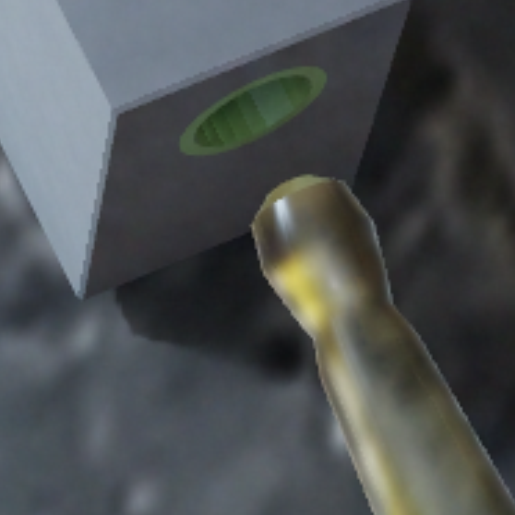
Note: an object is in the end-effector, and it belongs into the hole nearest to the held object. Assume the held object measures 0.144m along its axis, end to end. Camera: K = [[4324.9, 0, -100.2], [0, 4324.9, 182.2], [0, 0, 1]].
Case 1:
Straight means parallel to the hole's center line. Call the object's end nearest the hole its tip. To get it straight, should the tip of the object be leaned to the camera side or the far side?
Lean it 2.6° to the far side.

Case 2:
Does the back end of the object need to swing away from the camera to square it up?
No

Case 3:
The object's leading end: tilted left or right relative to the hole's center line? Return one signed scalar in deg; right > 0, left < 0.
3.0

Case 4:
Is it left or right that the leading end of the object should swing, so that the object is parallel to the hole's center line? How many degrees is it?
3.0° left

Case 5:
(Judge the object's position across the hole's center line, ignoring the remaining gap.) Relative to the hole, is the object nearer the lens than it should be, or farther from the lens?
Nearer

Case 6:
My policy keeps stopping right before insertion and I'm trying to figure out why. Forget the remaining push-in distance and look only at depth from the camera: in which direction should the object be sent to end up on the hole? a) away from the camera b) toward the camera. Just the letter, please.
a

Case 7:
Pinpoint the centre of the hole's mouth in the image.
[252, 111]

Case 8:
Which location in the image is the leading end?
[290, 186]

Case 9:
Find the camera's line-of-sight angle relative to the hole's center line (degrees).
70.6

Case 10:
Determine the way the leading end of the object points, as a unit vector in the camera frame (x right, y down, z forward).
[-0.37, -0.88, 0.31]

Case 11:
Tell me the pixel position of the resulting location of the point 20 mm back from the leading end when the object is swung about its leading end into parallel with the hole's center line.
[389, 373]

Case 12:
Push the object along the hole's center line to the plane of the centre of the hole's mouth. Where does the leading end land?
[243, 96]
